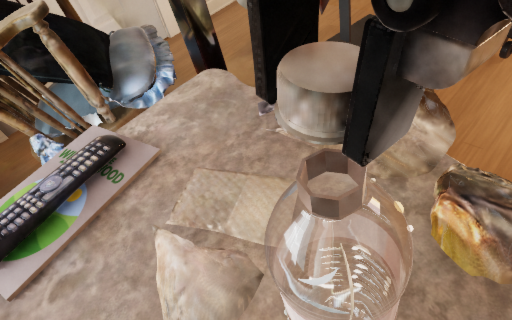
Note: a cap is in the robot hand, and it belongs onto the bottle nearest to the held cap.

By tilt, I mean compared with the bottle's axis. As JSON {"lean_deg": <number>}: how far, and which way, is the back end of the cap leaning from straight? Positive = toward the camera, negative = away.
{"lean_deg": -2}
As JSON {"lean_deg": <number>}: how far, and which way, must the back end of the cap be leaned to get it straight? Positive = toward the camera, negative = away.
{"lean_deg": 2}
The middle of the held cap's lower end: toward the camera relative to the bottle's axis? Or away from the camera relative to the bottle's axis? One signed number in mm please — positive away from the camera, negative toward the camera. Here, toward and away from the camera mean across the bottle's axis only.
2.8
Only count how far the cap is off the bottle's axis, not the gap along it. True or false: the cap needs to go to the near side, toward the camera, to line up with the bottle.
True
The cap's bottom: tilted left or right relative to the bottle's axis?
left
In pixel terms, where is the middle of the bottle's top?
(330, 172)
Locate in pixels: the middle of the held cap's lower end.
(325, 111)
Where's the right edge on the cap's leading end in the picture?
(377, 111)
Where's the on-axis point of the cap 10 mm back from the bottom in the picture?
(327, 82)
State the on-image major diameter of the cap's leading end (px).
103
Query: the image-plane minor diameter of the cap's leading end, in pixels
62
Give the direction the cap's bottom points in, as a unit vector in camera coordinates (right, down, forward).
[0.06, 0.70, 0.71]
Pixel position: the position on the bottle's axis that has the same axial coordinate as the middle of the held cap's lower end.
(327, 116)
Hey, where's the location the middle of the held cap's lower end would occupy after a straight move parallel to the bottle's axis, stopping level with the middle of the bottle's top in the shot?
(328, 166)
